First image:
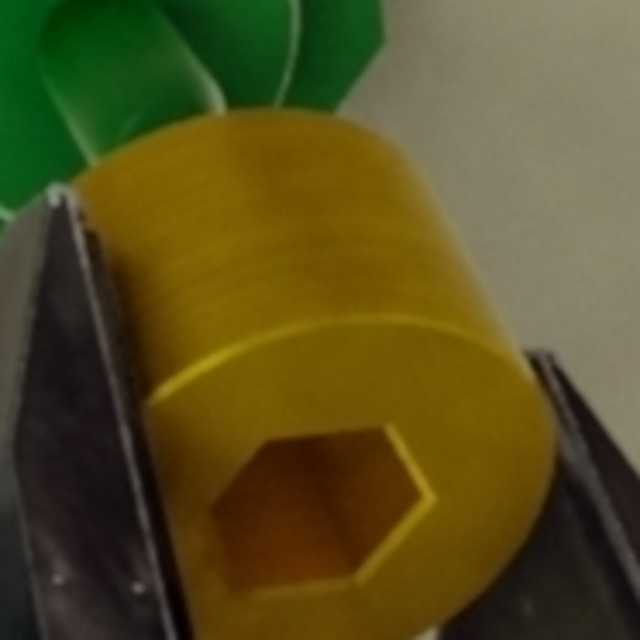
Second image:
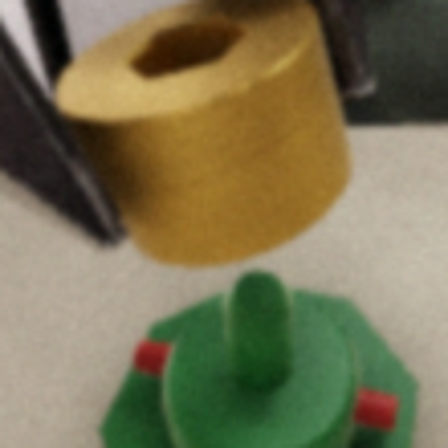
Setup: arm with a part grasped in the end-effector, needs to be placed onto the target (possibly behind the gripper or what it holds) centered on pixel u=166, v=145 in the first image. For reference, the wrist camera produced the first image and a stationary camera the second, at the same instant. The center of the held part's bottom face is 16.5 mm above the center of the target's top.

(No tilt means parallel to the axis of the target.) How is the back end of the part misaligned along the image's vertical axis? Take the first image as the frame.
Tilted down
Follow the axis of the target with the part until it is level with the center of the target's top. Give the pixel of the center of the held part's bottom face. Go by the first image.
(151, 180)
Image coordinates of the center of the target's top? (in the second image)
(257, 288)
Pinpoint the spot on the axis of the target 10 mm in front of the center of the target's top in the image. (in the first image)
(208, 210)
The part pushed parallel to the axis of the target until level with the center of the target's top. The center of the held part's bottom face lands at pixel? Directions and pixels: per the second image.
(244, 277)
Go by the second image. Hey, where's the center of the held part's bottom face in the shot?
(237, 181)
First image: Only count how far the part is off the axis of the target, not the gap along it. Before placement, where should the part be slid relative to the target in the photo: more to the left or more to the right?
It should be slid more to the right.
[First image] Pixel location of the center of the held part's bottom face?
(222, 296)
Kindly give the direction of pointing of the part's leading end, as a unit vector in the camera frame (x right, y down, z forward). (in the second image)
[0.23, 0.81, 0.53]
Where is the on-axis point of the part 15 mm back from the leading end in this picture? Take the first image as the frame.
(301, 487)
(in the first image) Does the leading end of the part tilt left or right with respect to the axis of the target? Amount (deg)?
Left, 1°
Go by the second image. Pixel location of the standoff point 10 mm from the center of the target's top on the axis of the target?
(254, 233)
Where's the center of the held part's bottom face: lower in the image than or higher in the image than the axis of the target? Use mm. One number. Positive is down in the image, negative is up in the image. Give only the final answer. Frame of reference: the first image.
2.2
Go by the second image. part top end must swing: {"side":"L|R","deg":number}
{"side":"R","deg":14}
